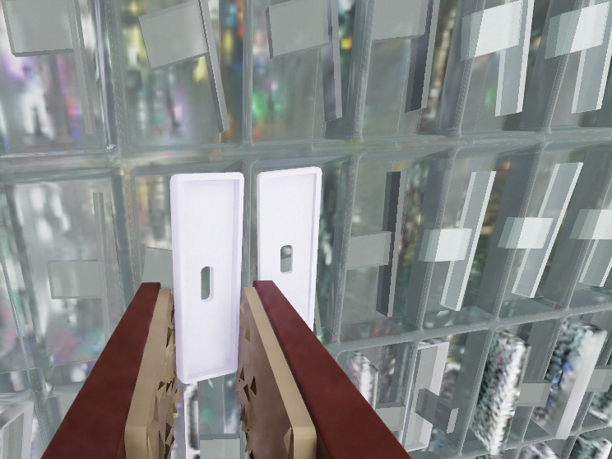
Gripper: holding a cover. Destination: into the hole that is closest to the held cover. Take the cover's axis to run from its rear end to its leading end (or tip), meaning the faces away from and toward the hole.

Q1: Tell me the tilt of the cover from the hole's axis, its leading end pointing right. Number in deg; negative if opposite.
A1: -11

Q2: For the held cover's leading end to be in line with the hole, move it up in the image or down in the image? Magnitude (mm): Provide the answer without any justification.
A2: Down, 0.5 mm

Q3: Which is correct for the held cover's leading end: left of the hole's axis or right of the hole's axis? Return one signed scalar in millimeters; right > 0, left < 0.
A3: -0.3

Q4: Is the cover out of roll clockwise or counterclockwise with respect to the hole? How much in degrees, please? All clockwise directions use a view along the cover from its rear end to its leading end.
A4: Clockwise, 1 degree

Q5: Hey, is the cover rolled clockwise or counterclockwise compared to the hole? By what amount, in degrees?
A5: Clockwise, 1 degree

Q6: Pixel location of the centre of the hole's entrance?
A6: (192, 274)

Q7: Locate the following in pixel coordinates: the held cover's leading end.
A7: (203, 282)

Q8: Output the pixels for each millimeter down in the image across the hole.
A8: 4.9

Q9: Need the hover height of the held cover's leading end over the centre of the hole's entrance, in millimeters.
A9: 8.9 mm

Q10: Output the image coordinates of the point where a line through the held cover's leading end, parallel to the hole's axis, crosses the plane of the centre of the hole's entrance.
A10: (191, 272)
